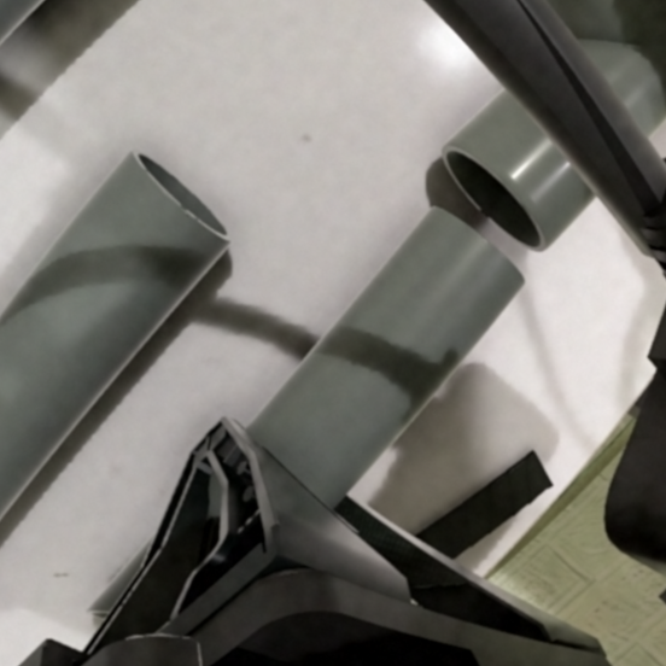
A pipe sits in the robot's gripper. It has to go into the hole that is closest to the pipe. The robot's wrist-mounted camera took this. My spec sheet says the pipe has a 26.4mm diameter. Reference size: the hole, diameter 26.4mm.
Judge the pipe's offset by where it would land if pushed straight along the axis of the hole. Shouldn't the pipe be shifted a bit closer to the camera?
Yes
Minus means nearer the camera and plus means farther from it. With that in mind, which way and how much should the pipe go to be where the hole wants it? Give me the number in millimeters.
-1.7 mm
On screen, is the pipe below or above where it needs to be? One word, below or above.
below
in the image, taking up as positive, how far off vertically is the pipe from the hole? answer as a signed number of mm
-4.9 mm
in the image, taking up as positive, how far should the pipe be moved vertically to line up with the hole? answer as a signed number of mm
+4.9 mm
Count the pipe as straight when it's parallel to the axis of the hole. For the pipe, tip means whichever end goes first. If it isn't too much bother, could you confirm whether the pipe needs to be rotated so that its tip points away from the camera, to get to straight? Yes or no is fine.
Yes
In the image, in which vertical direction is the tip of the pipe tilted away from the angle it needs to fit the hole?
Up
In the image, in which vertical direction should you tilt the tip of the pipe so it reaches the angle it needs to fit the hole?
Down
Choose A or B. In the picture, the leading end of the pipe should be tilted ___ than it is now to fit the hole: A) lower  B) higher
A
